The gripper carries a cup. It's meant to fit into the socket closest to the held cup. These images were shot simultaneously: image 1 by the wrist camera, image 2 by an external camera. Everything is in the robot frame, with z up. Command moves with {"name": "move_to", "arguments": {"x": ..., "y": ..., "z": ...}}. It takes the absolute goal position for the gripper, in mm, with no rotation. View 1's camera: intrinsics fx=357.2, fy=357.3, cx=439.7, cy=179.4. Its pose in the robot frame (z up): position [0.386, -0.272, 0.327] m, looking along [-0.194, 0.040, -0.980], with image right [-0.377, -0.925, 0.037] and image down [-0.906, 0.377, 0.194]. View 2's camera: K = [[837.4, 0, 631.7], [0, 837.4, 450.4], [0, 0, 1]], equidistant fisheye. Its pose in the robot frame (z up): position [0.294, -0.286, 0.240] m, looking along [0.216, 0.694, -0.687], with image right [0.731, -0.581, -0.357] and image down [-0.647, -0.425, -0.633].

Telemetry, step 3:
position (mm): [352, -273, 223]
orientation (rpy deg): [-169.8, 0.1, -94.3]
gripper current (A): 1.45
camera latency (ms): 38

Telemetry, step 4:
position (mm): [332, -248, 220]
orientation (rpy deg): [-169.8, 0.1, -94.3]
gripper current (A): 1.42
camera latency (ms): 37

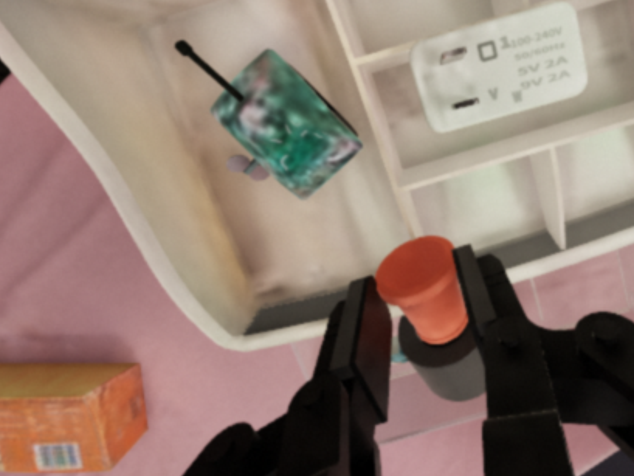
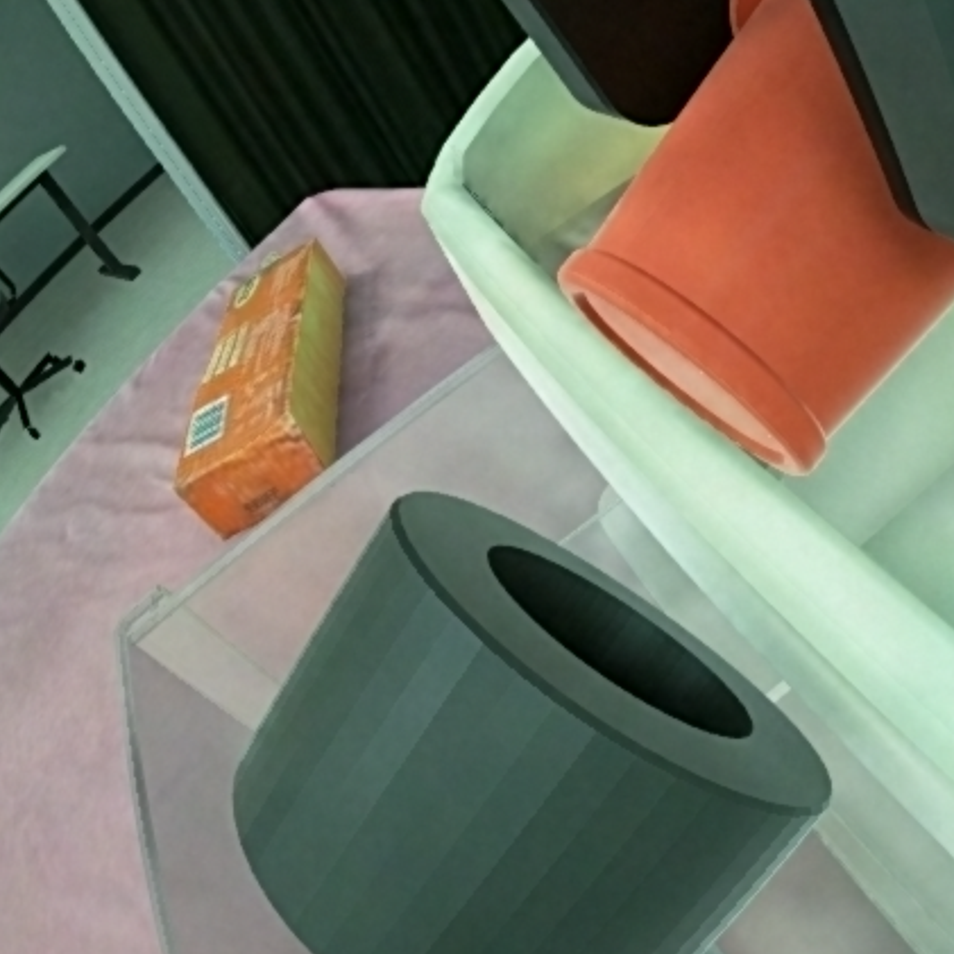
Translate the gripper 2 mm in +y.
{"name": "move_to", "arguments": {"x": 332, "y": -246, "z": 220}}
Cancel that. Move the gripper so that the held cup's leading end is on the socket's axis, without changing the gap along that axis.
{"name": "move_to", "arguments": {"x": 338, "y": -244, "z": 205}}
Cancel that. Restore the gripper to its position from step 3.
{"name": "move_to", "arguments": {"x": 352, "y": -273, "z": 223}}
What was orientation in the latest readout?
[-169.8, 0.1, -94.3]
